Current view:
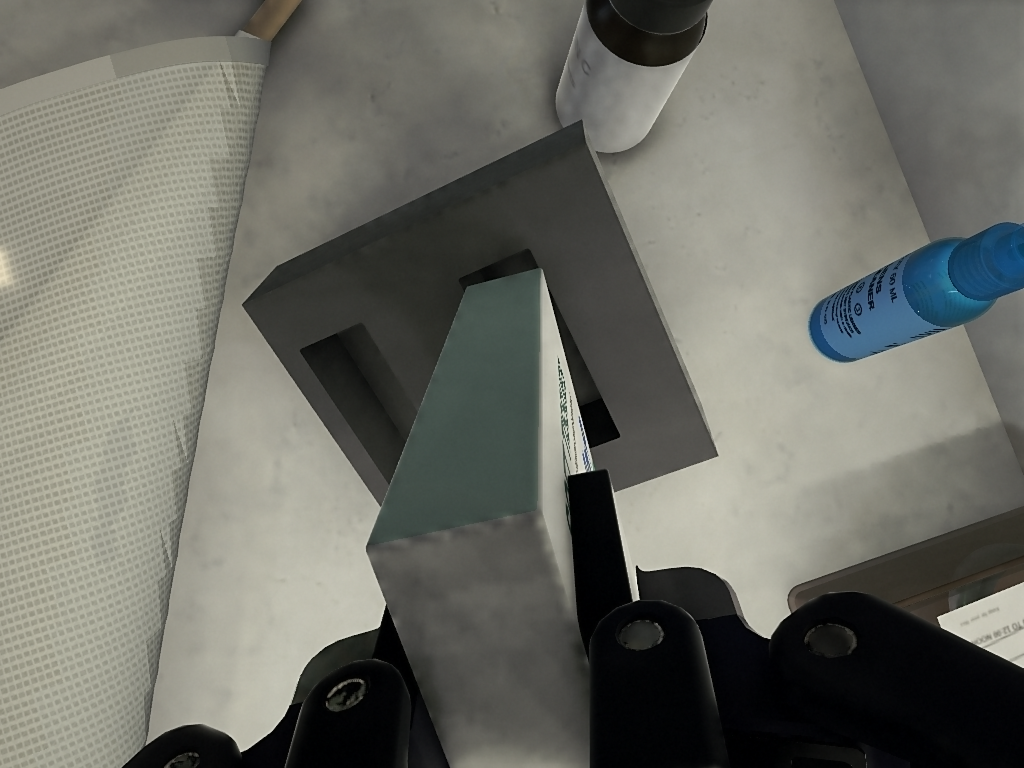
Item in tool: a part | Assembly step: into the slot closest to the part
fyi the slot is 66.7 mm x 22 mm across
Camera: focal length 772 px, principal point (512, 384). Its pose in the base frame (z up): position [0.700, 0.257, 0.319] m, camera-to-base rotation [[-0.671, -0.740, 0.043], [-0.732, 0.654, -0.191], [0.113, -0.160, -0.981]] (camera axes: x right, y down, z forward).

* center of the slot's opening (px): (543, 362)
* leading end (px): (535, 392)
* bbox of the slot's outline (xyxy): [457, 247, 621, 461]
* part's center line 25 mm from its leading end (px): (535, 430)
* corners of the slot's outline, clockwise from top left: (457, 279), (529, 247), (621, 437), (555, 461)
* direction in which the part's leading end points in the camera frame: [0.04, -0.36, 0.93]
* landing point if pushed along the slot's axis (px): (537, 355)
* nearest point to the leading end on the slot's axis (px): (542, 399)

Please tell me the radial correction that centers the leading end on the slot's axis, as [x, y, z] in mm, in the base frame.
[-2.5, -0.2, -1.0]

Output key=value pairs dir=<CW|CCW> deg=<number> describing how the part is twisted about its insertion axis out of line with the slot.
dir=CW deg=10

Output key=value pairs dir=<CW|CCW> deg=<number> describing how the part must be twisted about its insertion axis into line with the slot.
dir=CCW deg=10

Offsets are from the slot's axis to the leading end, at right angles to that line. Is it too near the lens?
Yes

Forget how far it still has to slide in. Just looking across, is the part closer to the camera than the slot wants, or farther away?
closer

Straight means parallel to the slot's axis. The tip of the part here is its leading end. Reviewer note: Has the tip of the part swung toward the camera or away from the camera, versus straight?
The tip has swung 8° away from the camera.

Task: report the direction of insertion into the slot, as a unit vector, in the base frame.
[0.36, -0.52, -0.78]

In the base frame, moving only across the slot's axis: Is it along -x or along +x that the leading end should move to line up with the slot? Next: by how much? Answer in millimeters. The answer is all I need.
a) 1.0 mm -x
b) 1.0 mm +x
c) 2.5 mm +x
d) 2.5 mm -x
d

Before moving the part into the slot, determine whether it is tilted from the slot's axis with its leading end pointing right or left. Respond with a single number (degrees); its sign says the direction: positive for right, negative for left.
0

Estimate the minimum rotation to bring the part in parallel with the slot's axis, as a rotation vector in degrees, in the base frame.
[-6, -5, 1]
